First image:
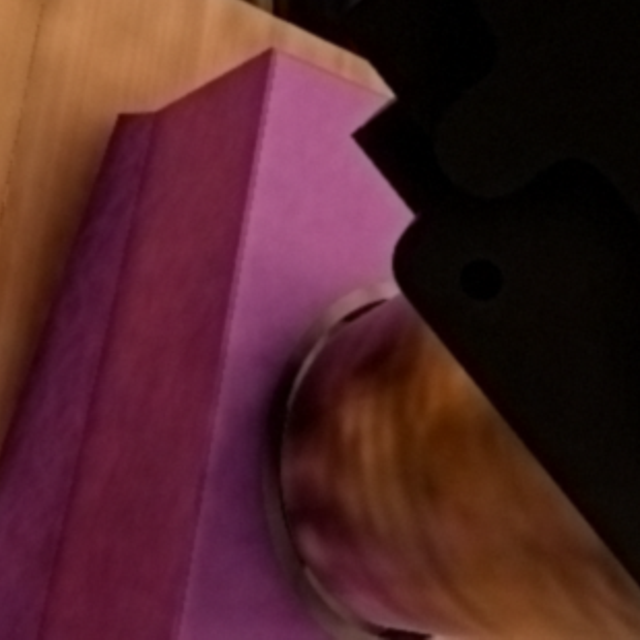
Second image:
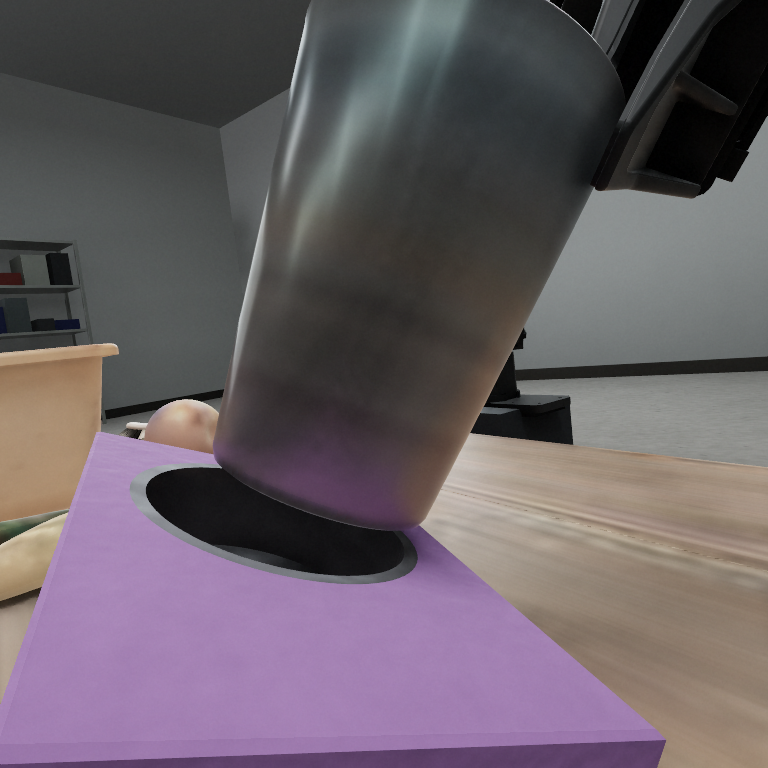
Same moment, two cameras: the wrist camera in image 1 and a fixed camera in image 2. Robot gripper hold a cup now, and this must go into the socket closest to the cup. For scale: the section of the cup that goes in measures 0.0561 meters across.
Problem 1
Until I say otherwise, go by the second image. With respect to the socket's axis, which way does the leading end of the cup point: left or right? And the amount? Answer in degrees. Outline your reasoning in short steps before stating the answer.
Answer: Leading end at [317, 488]
50 mm back along its center line: [390, 286]
If it were straight, that would be at [382, 282]
The difference has a component of 9.2 px right
At about 4.33 px/mm, that's 9.2 / 4.33 = 2.1 mm
Its back end leans asin(2.1 / 50) = 2° that way, so its leading end points left
So: 2° left
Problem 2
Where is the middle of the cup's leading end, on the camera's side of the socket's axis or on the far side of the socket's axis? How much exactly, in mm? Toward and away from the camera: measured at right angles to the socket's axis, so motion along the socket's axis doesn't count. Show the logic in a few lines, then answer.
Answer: The second image: leading end at [317, 488], socket at [281, 512]
The first image: leading end at [404, 460], socket at [415, 459]
Let g be the gap along the axis, d the offset away from the second image's camera, and s the offset to the right in the second image
s ≈ 6.2 mm
In the second image it looks 7.4 mm out along the axis: 0.95 g + 0.3 d - 0.01 s = 7.4
In the first image it looks -0.1 mm across the axis (down is positive): 0.8 d - 0.6 s = -0.1
Solving: g = 6.4 mm, d = 4.5 mm
So: 4.5 mm to the far side
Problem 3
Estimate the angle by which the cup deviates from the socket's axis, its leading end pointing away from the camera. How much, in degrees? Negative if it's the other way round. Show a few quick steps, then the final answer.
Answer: If it were straight, the cup would be seen about 76° from end-on
It's seen about 78° from end-on
Its back end leans 78 - 76 = 2° away from the camera, so its leading end points towards the camera
So: -2
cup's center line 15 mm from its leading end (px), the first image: [460, 448]
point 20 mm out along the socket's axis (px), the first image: [492, 442]
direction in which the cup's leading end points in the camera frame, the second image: [-0.34, 0.94, -0.01]
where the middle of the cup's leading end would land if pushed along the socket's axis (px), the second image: [309, 514]
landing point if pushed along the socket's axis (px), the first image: [381, 465]
